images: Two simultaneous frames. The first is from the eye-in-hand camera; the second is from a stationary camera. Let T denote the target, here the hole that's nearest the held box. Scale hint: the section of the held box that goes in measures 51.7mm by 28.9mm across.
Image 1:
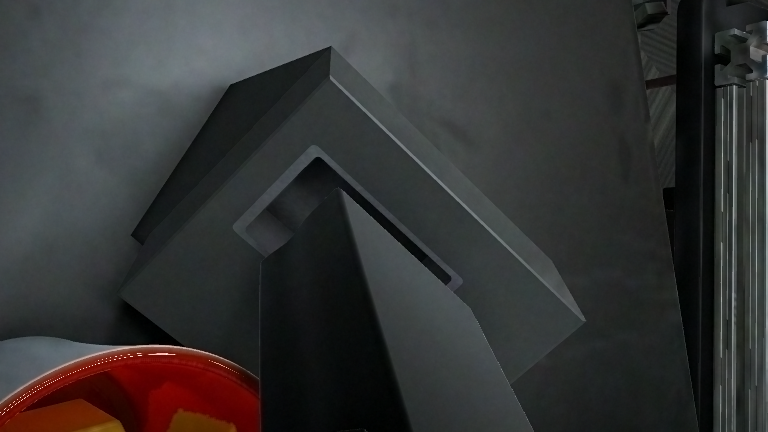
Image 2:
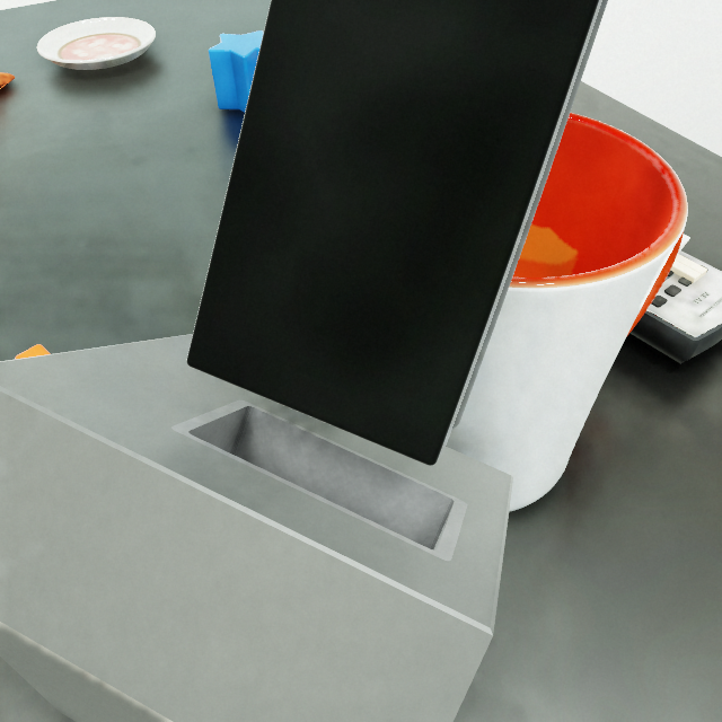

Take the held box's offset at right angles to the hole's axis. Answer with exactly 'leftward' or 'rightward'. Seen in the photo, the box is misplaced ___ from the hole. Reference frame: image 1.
rightward
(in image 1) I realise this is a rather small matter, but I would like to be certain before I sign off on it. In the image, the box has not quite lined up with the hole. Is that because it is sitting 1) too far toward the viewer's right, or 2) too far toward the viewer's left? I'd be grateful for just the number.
1
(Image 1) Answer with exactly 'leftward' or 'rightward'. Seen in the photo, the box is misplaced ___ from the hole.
rightward
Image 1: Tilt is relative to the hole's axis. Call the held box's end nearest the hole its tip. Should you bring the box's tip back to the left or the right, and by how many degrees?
The right, 5.1°
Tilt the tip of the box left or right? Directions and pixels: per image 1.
Right
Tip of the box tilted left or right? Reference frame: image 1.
Left
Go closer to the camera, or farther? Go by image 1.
Closer.
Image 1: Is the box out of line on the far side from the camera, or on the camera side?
On the far side from the camera, 3 mm.
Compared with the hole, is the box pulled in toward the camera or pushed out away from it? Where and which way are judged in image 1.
Pushed out
